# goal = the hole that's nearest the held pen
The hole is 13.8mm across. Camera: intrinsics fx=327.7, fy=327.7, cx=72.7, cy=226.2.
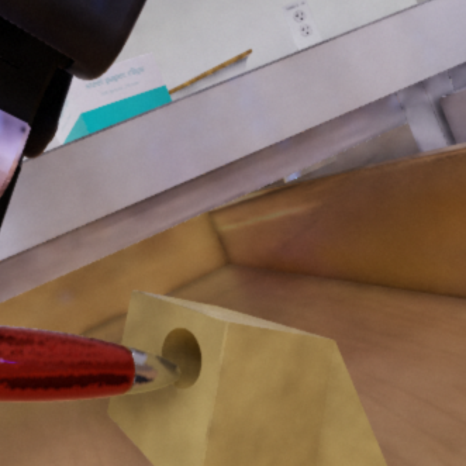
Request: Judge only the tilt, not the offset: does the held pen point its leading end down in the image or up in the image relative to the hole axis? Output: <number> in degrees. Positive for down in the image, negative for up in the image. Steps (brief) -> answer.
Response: Leading end at (175, 372)
30 mm back along its center line: (59, 365)
If it were straight, that would be at (59, 361)
The difference has a component of 3.6 px down in the image
At about 5.4 px/mm, that's 3.6 / 5.4 = 0.7 mm
Its tail end leans asin(0.7 / 30) = 1° that way, so its leading end points up in the image
Answer: -1
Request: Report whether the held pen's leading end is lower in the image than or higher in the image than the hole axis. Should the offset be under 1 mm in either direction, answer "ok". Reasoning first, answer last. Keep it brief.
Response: Leading end at (175, 372), hole at (180, 357)
Gap along the axis ≈ 1.2 mm
Pushed straight in, it lands at (179, 372)
Its miss has a component of 15.2 px down in the image
Scale that way ≈ 4.53 px/mm
Offset = 15.2 / 4.53 = 3.4 mm
Answer: Lower
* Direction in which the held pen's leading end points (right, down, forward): [0.90, 0.22, 0.39]
